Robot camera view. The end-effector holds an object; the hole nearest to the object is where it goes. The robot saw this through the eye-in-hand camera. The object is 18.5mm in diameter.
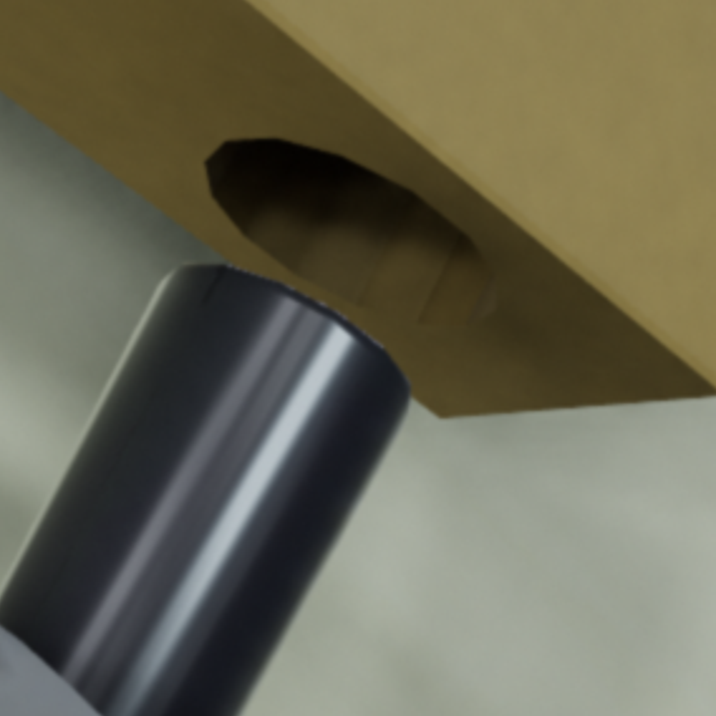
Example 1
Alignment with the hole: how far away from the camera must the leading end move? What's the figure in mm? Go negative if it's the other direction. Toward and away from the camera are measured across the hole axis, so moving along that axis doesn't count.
5.8
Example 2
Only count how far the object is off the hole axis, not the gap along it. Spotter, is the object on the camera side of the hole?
Yes
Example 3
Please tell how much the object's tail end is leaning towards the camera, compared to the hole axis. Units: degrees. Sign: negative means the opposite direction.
0
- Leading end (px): [290, 339]
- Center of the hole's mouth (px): [349, 236]
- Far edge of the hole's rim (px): [322, 289]
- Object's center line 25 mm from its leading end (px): [110, 674]
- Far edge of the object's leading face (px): [270, 378]
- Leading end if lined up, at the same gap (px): [282, 367]
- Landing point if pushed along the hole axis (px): [360, 203]
